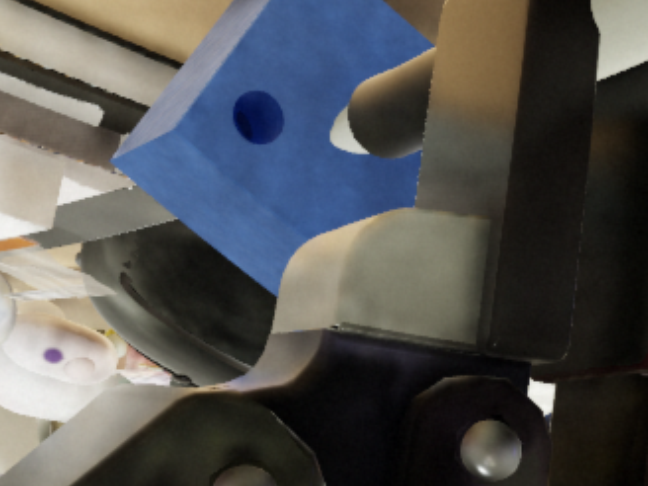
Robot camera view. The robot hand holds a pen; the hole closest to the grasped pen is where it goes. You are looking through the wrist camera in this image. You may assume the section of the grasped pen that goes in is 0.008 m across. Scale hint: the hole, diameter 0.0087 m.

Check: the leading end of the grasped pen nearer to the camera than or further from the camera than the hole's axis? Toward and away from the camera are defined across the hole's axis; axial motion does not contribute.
further

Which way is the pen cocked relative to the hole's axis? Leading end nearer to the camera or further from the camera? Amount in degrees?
further, 10°

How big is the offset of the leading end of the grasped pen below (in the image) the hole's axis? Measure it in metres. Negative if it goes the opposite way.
0.0076

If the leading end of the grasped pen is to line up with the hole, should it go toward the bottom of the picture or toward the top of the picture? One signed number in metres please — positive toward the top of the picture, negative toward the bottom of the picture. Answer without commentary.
0.0076

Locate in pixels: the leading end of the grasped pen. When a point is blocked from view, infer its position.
(341, 136)

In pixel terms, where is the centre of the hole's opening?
(258, 117)

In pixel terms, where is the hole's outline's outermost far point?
(281, 107)

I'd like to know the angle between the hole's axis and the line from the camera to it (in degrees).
29°

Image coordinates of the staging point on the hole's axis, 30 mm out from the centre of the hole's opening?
(355, 70)

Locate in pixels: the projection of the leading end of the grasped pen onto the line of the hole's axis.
(315, 90)

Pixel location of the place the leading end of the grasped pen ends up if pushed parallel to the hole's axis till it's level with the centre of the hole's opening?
(283, 159)

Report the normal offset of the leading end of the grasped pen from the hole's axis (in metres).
0.0076 m
